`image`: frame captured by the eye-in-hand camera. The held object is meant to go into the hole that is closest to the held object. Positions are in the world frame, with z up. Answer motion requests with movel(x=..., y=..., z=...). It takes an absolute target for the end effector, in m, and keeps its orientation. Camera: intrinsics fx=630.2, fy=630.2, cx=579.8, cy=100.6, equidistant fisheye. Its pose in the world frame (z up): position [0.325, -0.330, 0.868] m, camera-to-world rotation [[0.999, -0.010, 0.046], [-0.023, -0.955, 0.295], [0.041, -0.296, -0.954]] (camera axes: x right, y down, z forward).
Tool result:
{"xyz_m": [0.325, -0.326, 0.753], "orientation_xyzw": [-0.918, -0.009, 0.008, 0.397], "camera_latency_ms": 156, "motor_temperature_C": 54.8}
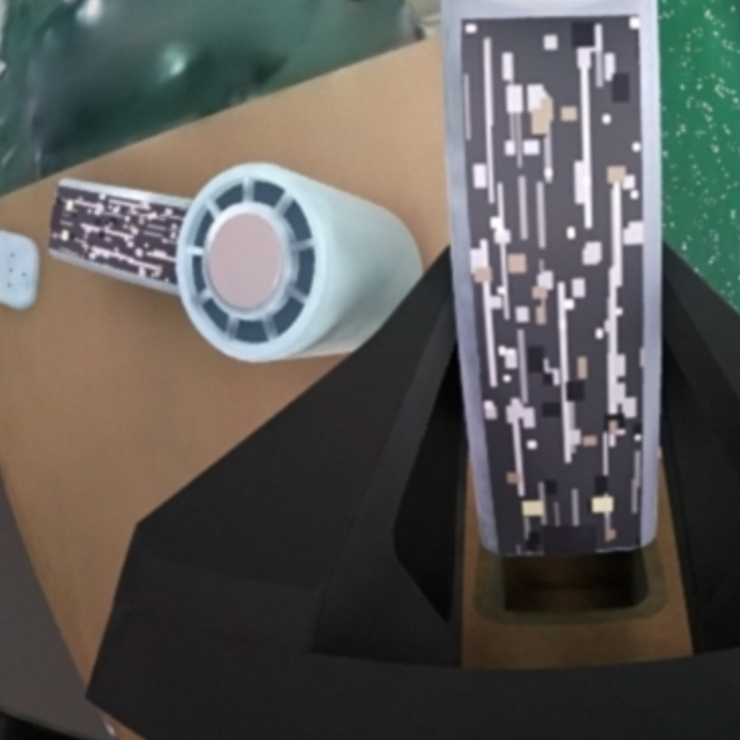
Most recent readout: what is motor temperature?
54.8 C
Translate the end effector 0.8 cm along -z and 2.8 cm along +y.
movel(x=0.325, y=-0.298, z=0.745)
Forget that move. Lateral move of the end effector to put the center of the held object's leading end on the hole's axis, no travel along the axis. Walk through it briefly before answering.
Now at [0.325, -0.326, 0.753]
Move by [0.000, 0.004, -0.011]
x: 0.325 + 0.000 = 0.325
y: -0.326 + 0.004 = -0.322
z: 0.753 - 0.011 = 0.742
So: movel(x=0.325, y=-0.322, z=0.742)
